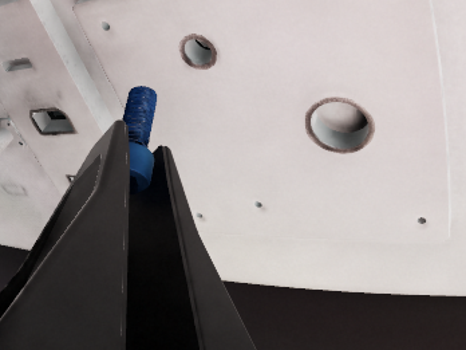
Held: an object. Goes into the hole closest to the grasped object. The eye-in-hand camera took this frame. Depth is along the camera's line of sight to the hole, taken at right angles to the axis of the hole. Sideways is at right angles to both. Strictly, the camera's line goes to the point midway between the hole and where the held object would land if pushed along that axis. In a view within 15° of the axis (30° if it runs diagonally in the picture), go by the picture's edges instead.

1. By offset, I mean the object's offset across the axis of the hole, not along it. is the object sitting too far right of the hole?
no

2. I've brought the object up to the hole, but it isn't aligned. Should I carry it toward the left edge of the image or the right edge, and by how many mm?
The right edge, 5.7 mm

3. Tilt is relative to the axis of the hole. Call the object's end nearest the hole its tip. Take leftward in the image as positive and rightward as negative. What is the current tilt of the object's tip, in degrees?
18.3°

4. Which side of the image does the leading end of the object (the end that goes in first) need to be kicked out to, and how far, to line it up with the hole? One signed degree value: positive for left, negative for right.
-18.3°
